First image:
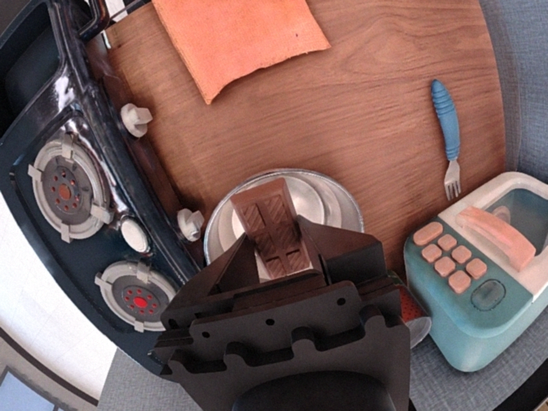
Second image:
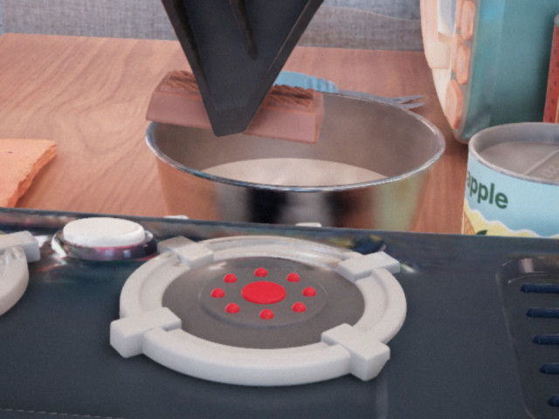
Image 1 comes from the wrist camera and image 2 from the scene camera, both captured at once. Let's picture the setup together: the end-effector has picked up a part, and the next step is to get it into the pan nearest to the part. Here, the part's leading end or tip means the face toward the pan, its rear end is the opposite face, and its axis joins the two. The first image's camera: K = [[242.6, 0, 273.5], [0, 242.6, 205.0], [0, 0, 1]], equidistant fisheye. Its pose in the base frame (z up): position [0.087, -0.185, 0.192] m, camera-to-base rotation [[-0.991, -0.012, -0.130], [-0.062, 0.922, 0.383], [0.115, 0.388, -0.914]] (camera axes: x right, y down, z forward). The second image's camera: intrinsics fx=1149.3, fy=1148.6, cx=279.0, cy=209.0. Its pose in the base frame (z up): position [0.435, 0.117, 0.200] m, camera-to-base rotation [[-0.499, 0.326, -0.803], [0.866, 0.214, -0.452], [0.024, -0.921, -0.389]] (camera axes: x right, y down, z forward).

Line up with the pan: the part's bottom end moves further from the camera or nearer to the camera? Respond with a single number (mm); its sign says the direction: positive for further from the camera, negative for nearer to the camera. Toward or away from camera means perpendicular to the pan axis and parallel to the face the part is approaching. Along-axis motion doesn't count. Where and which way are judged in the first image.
22.6

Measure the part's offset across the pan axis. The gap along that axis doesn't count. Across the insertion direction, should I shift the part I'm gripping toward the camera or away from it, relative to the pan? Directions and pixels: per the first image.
I should shift it away from the camera.

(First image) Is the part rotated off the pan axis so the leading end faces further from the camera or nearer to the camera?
Nearer

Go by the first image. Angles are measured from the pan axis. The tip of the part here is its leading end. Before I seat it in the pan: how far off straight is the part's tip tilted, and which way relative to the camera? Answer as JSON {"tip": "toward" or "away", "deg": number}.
{"tip": "toward", "deg": 5}

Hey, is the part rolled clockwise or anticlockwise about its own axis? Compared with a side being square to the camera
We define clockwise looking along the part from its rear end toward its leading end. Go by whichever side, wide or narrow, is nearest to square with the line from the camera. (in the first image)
Anticlockwise

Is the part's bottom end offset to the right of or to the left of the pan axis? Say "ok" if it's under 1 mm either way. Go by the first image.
Left

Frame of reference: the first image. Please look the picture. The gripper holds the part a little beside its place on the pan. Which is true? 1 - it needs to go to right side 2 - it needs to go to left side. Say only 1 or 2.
1
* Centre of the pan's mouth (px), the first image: (288, 251)
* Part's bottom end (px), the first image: (274, 230)
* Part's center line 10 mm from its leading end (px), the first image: (276, 239)
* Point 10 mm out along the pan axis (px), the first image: (290, 259)
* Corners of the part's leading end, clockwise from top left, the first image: (228, 196), (283, 175), (310, 257), (266, 273)
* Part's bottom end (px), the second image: (237, 118)
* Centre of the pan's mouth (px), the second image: (295, 132)
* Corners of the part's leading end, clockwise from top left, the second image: (163, 93), (324, 116), (316, 145), (144, 120)
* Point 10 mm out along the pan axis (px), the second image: (296, 108)
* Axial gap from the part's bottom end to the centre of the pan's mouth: 5.6 mm
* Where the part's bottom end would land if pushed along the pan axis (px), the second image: (236, 131)
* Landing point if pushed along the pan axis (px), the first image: (273, 226)

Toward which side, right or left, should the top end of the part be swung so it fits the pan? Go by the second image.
left
